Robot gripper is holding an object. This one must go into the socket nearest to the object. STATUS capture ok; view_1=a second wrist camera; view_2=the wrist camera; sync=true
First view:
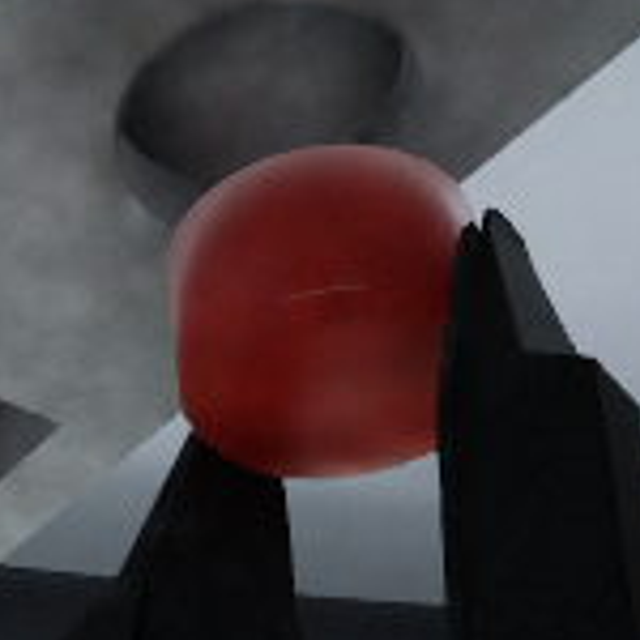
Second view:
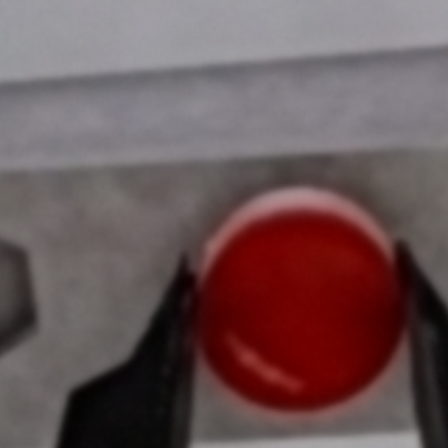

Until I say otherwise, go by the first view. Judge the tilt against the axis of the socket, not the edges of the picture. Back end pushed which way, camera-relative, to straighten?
Toward the camera.

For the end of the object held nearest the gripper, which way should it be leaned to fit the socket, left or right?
right

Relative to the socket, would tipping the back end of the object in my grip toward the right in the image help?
Yes

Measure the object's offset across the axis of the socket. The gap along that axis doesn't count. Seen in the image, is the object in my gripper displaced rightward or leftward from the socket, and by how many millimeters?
Rightward, 1.2 mm

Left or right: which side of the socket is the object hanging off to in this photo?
right

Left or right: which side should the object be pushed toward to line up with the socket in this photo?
left

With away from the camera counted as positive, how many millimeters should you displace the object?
-6.3 mm

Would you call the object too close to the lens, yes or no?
No
